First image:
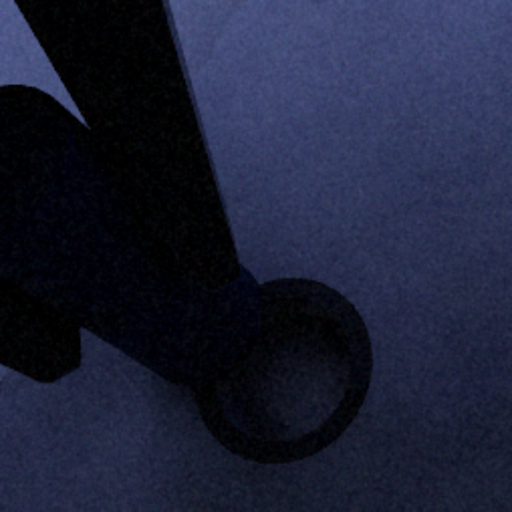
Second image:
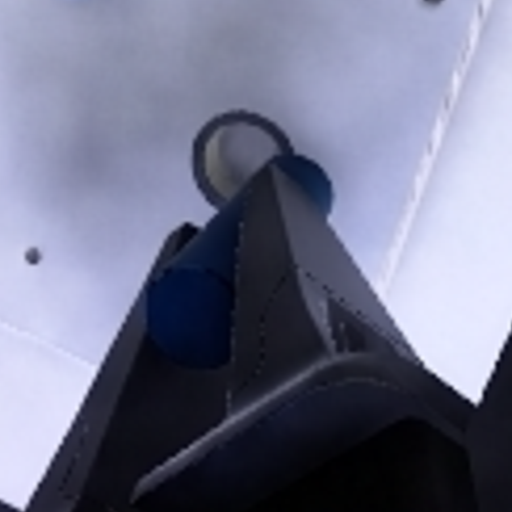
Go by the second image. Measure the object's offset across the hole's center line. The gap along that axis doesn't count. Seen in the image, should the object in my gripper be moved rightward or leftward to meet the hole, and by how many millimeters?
Leftward, 10.8 mm
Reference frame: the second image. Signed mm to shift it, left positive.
10.8 mm
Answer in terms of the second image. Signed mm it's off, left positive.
-10.8 mm
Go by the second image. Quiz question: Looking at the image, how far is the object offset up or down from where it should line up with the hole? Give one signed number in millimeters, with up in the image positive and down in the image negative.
-3.8 mm
